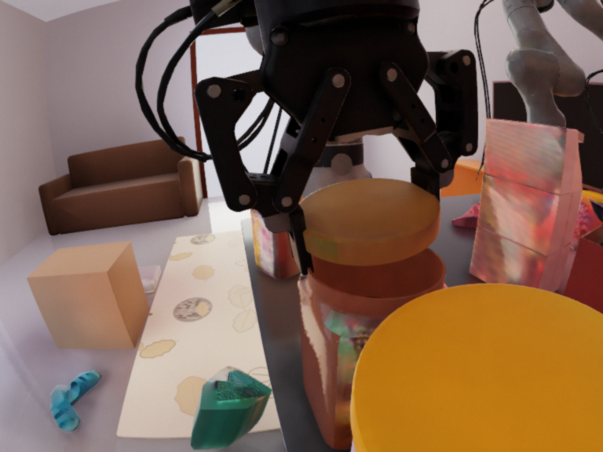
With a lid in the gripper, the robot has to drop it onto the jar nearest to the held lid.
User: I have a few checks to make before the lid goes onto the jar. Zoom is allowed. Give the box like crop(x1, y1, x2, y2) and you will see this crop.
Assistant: crop(250, 120, 530, 400)
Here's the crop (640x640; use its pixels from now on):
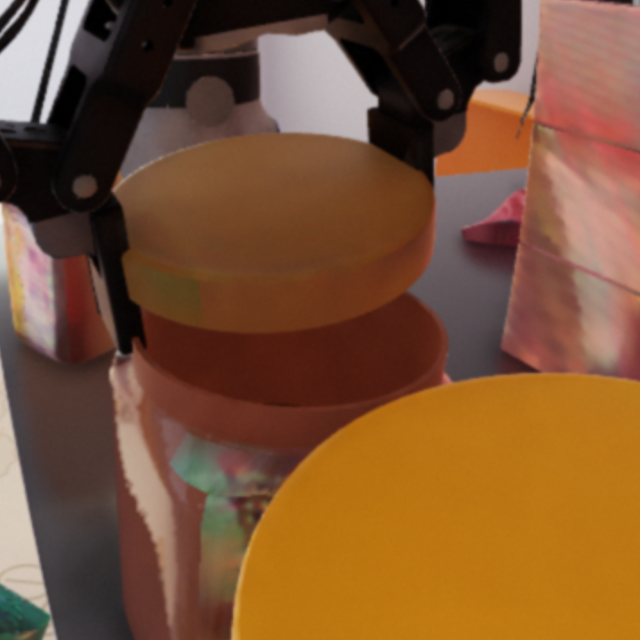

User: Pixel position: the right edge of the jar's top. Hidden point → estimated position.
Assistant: (446, 328)

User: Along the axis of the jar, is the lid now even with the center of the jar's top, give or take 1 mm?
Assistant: no

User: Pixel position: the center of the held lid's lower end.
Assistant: (269, 234)

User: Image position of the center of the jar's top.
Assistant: (290, 322)

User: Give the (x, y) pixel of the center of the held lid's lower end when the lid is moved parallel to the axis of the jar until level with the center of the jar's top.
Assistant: (267, 298)

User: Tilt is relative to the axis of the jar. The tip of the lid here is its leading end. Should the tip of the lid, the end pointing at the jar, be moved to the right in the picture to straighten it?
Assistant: No

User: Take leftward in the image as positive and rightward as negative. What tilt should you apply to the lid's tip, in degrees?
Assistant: 4.8°

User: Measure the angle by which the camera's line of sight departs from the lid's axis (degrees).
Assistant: 61.3

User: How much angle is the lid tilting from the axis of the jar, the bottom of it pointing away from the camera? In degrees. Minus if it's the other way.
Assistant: +9.4

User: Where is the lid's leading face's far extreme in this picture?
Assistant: (271, 168)

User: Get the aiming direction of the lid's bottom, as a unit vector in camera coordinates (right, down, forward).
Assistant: [0.16, 0.87, 0.47]

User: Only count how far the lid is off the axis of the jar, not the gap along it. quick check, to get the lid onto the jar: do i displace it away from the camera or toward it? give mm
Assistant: toward the camera, 13.0 mm

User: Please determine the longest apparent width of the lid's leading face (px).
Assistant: 327

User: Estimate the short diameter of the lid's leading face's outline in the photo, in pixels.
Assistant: 163

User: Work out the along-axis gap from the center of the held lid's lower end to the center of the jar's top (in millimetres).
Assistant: 16.8

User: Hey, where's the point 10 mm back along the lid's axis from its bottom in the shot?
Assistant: (267, 197)

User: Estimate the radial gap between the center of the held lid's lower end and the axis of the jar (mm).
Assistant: 14.3
